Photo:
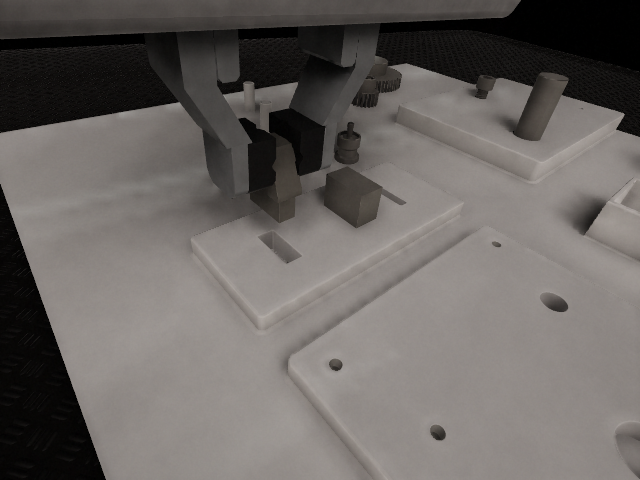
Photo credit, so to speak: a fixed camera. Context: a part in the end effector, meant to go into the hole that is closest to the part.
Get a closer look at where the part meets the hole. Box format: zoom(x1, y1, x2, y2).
zoom(200, 170, 330, 300)
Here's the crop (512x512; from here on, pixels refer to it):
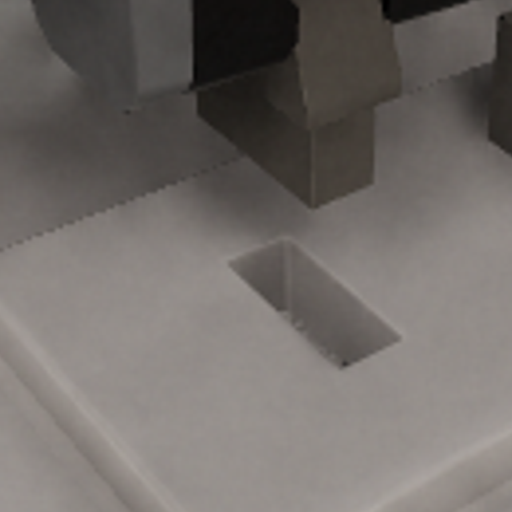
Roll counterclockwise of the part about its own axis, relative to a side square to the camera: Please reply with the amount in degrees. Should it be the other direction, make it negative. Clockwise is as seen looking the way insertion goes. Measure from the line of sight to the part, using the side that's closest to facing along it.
+35
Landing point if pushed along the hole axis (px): (285, 281)
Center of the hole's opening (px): (312, 297)
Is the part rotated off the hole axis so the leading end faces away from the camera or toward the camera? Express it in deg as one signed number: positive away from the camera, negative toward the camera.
0
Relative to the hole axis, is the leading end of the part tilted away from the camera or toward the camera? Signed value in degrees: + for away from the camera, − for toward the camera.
0
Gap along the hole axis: 15.9 mm
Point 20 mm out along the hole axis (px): (312, 126)
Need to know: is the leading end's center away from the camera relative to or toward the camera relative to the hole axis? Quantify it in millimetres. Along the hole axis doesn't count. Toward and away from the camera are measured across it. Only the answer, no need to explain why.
Away, 2.5 mm
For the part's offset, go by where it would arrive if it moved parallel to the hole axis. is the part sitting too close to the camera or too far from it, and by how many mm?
too far from the camera, 2.5 mm
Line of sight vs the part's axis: 56°
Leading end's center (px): (283, 148)
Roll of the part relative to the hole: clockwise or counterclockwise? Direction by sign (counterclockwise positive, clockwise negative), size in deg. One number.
0
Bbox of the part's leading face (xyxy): [196, 92, 373, 210]
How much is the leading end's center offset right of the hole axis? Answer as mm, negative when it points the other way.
-2.6
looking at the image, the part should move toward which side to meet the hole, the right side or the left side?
the right side
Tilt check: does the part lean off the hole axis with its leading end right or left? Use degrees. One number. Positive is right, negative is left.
0
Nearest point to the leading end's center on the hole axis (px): (312, 164)
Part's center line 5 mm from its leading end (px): (282, 102)
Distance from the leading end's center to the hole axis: 3.7 mm
